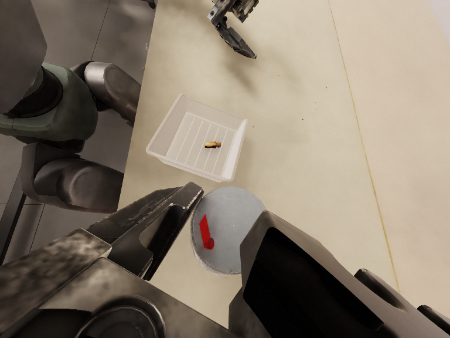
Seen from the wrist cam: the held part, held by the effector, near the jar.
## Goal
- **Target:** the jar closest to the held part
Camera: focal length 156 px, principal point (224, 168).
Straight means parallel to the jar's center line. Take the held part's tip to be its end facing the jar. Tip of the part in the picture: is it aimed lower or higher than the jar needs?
lower

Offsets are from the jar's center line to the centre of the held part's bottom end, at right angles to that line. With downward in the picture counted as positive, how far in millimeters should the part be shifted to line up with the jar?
+7.9 mm

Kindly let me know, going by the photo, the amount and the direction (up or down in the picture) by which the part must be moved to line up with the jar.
Down, 7.9 mm

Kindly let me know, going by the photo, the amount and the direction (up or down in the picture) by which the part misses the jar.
Up, 7.9 mm
